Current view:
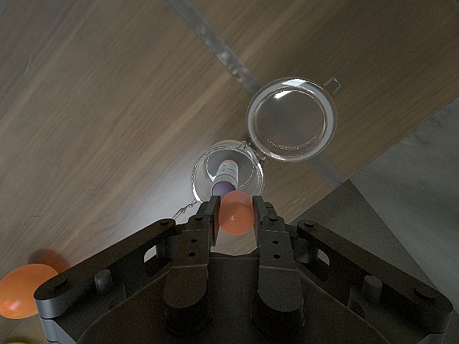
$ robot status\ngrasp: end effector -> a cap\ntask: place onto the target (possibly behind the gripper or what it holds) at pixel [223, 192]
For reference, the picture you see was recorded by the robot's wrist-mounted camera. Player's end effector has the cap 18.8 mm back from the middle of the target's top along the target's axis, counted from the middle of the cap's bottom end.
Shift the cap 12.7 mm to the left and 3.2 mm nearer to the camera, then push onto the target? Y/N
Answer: Yes. It's already straight, so go ahead.
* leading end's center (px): [236, 205]
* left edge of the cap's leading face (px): [220, 203]
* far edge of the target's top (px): [222, 204]
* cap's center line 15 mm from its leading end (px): [236, 213]
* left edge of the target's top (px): [210, 190]
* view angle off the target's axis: 20.7°
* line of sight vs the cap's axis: 24.3°
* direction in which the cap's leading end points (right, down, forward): [0.05, -0.25, 0.97]
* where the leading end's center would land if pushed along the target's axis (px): [236, 197]
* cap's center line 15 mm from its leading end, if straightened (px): [236, 213]
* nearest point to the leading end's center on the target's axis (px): [222, 200]
